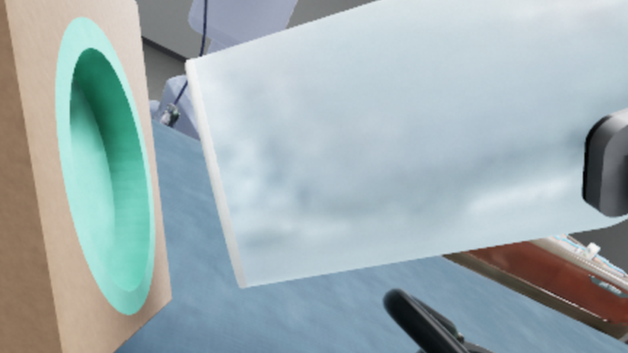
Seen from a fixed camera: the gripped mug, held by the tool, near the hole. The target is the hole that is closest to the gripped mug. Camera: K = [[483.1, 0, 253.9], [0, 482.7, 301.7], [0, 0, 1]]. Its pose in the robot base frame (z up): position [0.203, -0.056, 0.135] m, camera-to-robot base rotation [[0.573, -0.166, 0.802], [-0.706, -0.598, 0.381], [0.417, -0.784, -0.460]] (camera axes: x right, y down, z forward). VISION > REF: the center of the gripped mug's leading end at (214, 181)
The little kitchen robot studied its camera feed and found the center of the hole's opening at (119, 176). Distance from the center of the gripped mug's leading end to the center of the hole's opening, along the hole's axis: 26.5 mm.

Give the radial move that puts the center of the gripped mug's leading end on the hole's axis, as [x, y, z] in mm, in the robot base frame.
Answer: [-1.6, 1.2, 3.4]

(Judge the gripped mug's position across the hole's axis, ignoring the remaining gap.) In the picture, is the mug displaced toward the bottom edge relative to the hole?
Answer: Yes

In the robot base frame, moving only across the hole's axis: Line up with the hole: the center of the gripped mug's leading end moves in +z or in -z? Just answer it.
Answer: +z

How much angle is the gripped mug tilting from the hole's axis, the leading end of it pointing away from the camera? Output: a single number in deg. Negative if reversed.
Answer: -4

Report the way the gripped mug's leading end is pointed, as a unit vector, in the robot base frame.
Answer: [-0.59, 0.55, -0.59]

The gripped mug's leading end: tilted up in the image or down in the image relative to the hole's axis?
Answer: Down

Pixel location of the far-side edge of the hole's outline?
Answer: (146, 175)

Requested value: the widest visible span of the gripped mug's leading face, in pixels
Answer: 234

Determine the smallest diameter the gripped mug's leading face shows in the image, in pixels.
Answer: 7

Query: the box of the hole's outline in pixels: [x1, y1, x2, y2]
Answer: [69, 48, 149, 290]

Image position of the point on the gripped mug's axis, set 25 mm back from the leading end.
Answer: (300, 161)

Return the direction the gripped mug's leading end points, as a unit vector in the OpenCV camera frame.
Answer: [-0.97, 0.23, 0.00]

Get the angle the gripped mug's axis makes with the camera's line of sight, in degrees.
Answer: 88

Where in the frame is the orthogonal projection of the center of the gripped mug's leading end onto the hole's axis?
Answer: (212, 168)

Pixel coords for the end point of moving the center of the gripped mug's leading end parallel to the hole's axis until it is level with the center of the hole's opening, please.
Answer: (122, 189)

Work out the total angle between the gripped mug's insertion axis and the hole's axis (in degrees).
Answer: 9
